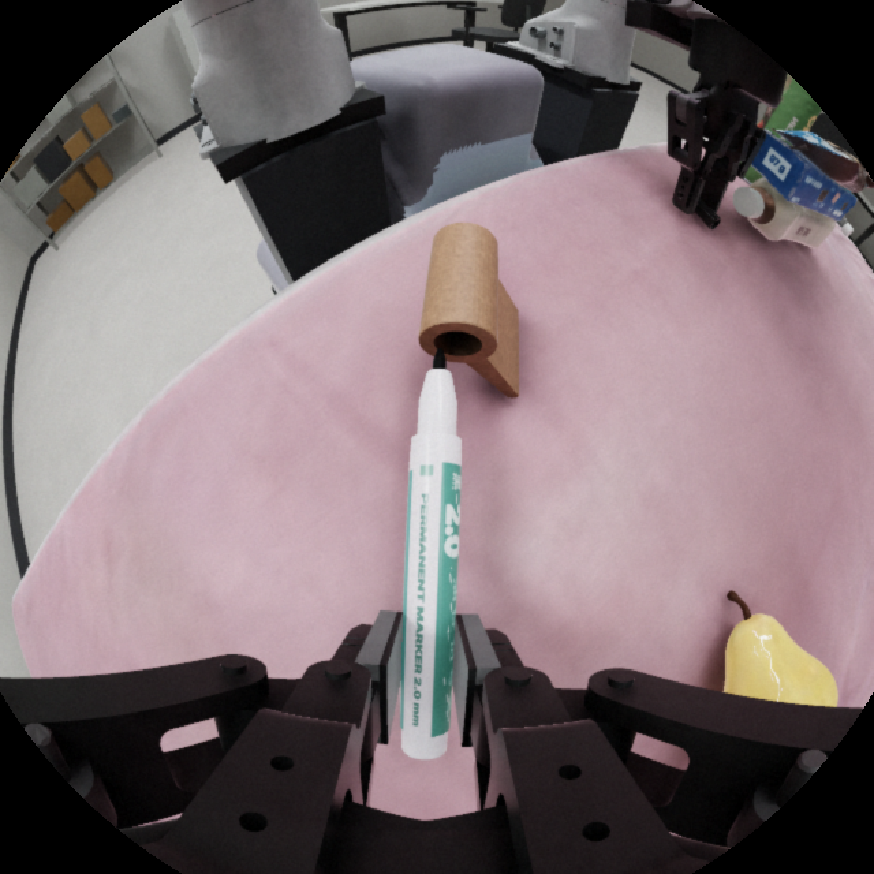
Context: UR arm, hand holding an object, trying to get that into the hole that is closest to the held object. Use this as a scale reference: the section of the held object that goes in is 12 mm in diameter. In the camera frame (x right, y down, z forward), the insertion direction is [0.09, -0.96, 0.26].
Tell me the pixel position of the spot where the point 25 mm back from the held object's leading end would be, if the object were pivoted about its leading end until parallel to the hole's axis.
(432, 419)
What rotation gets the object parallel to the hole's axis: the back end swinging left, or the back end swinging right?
left
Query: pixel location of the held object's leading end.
(440, 349)
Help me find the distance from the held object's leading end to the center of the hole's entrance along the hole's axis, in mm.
1
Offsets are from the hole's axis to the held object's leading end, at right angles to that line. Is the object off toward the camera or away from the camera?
away from the camera
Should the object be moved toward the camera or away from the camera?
toward the camera
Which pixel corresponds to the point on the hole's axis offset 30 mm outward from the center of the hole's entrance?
(450, 430)
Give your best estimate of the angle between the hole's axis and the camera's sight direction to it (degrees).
59
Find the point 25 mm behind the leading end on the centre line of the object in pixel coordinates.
(437, 420)
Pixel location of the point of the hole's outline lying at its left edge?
(433, 342)
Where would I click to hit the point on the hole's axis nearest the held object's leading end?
(457, 347)
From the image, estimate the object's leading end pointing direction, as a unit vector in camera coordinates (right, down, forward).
[0.04, -0.96, 0.26]
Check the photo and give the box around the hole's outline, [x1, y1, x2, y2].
[433, 331, 482, 356]
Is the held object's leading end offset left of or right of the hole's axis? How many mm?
6 mm left
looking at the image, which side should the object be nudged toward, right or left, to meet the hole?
right
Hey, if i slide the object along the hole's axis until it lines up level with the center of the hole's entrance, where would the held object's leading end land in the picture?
(440, 346)
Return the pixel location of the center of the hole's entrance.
(457, 344)
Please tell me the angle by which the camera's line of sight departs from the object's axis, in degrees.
60
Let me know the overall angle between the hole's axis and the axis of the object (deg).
3
